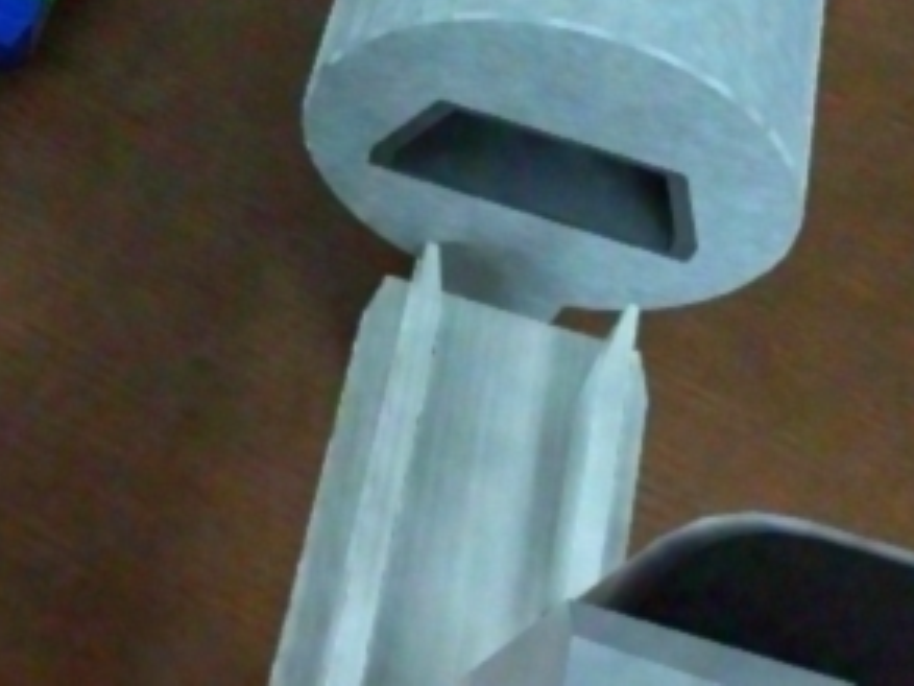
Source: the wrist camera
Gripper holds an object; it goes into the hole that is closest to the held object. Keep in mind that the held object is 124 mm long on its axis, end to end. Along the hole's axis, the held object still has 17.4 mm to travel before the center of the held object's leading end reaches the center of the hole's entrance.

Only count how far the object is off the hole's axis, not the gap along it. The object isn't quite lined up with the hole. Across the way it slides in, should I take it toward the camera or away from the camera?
away
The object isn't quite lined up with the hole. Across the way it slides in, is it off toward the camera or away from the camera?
toward
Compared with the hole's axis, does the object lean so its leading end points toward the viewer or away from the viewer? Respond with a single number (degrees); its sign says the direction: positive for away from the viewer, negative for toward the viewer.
-1
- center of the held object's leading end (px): [520, 298]
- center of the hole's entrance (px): [544, 176]
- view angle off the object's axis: 62°
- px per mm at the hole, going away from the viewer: 5.0
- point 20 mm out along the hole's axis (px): [510, 338]
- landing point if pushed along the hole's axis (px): [549, 157]
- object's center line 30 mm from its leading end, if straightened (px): [461, 585]
